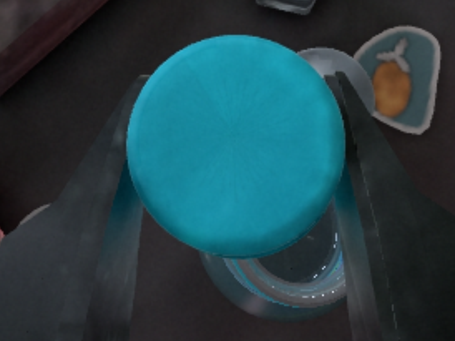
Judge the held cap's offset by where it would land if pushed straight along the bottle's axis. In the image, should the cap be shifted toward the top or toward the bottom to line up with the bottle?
Toward the bottom
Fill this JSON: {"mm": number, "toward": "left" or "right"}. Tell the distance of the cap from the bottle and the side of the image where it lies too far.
{"mm": 10.6, "toward": "left"}
